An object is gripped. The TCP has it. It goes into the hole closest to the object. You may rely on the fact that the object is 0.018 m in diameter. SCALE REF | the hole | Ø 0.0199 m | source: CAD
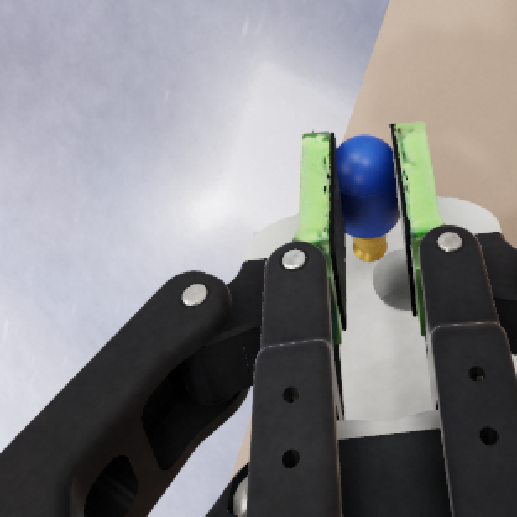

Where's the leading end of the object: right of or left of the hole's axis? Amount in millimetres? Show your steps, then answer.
Leading end at (370, 250), hole at (405, 278)
Gap along the axis ≈ 12.9 mm
Pushed straight in, it lands at (371, 275)
Its miss has a component of 34.1 px left
Scale that way ≈ 3.35 px/mm
Offset = 34.1 / 3.35 = 10.2 mm
Answer: left, 10.2 mm
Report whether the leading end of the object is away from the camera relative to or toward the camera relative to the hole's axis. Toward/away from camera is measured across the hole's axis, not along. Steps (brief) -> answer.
Leading end at (370, 250), hole at (405, 278)
Gap along the axis ≈ 12.9 mm
Pushed straight in, it lands at (371, 275)
Its miss has a component of 3.9 px away from the camera
Scale that way ≈ 3.06 px/mm
Offset = 3.9 / 3.06 = 1.3 mm
Answer: away
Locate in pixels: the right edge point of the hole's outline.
(439, 278)
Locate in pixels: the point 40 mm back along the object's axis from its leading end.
(363, 156)
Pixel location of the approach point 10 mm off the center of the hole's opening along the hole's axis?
(405, 259)
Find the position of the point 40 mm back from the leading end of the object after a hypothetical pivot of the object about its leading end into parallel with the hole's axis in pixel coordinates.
(364, 156)
